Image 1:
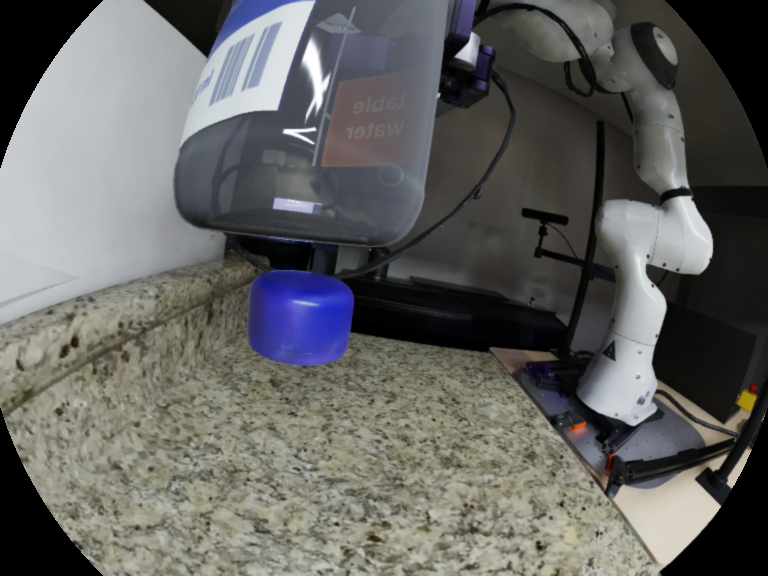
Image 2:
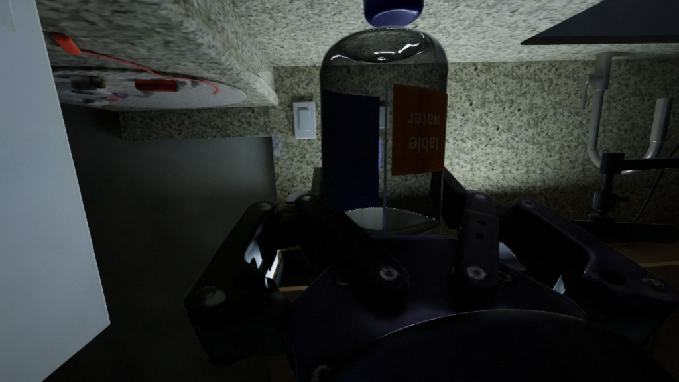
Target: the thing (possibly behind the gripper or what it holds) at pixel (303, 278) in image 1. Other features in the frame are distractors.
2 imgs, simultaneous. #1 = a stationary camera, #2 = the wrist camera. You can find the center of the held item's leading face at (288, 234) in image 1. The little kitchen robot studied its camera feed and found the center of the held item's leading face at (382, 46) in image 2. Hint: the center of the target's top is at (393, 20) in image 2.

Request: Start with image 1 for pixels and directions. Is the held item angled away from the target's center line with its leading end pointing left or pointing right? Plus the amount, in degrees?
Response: 1° right
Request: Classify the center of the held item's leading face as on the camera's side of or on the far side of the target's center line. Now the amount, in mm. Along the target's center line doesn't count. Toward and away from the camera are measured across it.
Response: 1.6 mm to the camera's side
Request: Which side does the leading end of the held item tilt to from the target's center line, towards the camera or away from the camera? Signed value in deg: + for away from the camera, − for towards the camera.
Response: -1
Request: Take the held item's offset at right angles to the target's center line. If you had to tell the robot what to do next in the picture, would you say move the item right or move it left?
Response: I'd say move it right.
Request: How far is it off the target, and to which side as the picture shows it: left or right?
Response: 5.8 mm to the left
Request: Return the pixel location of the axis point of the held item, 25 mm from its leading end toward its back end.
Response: (303, 145)
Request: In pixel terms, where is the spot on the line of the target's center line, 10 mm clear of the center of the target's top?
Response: (308, 243)
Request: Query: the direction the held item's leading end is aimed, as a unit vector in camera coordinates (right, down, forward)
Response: [-0.15, 0.97, 0.19]
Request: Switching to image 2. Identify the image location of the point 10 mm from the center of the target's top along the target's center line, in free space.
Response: (393, 40)
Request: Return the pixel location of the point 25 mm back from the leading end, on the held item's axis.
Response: (381, 94)
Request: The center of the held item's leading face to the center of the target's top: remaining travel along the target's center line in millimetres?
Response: 11.7 mm
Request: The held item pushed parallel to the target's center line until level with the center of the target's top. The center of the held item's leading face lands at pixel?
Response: (382, 22)
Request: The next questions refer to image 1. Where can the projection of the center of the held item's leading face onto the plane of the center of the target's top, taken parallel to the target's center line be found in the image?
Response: (283, 276)
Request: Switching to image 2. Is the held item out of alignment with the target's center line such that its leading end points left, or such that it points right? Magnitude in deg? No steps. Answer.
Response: 1° right
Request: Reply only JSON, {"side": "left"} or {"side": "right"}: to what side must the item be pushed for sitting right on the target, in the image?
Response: {"side": "right"}
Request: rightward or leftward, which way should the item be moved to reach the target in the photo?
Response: rightward
